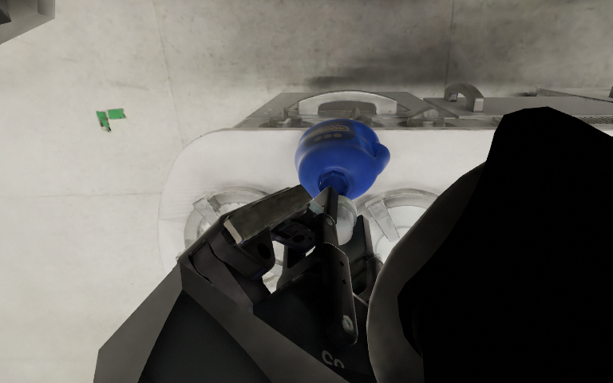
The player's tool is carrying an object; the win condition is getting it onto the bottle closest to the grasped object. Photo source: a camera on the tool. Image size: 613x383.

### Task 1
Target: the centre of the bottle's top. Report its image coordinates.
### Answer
(334, 187)
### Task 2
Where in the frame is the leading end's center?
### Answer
(337, 210)
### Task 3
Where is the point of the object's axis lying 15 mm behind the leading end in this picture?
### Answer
(336, 224)
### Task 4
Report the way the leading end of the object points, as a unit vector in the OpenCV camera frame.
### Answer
[0.10, -0.50, 0.86]
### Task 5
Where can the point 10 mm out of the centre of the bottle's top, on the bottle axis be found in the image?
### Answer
(334, 193)
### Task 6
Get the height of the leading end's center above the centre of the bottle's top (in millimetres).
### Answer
10.7 mm
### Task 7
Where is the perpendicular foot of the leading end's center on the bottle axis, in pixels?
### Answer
(334, 193)
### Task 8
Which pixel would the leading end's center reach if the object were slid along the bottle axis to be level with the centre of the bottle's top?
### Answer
(337, 203)
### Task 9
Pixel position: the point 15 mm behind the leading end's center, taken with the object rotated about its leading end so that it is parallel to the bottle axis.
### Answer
(337, 221)
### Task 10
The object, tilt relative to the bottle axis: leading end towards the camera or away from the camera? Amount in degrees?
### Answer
towards, 7°
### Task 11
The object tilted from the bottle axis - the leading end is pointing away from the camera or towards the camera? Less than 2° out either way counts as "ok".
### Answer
towards
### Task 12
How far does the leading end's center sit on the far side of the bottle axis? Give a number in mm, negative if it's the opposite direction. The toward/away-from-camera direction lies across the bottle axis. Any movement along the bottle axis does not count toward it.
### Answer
11.8
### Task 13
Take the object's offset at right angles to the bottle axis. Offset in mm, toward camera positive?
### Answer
-11.8 mm
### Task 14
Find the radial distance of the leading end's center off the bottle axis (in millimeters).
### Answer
11.9 mm
